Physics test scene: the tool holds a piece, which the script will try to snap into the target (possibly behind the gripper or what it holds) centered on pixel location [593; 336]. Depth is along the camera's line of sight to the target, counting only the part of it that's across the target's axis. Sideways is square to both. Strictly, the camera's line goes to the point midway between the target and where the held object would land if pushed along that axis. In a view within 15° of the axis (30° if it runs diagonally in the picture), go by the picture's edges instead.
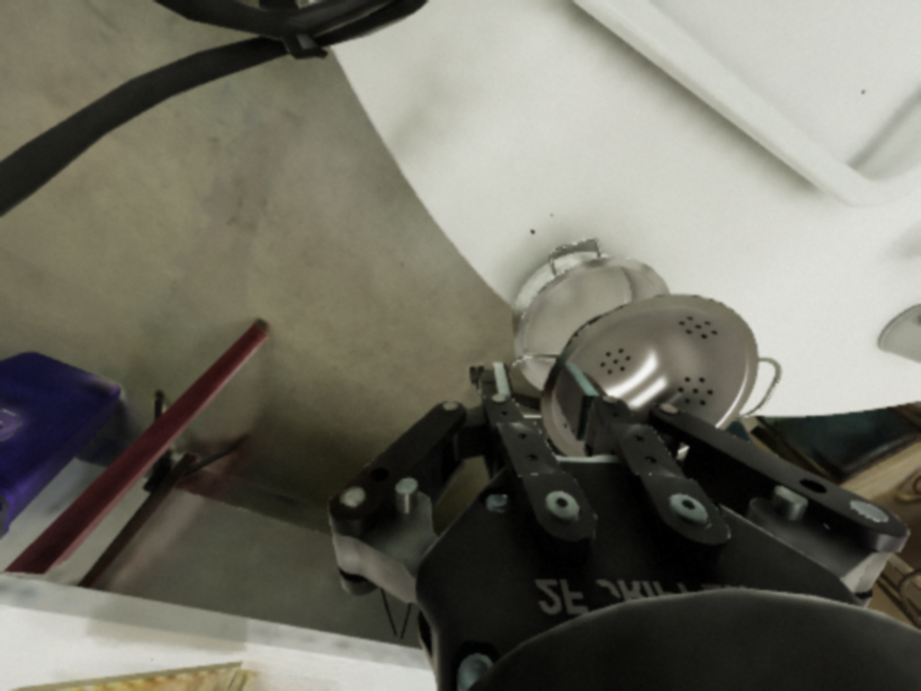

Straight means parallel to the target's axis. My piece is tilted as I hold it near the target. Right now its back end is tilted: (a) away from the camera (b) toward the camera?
b
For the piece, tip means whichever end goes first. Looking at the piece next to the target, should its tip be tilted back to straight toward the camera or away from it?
Its tip should be tilted back toward the camera.
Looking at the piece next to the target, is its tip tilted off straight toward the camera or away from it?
Its tip is tilted off away from the camera.
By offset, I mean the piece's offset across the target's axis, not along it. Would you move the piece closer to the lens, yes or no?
Yes
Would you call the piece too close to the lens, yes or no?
No
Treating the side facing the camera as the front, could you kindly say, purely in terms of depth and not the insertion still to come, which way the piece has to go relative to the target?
Toward the front
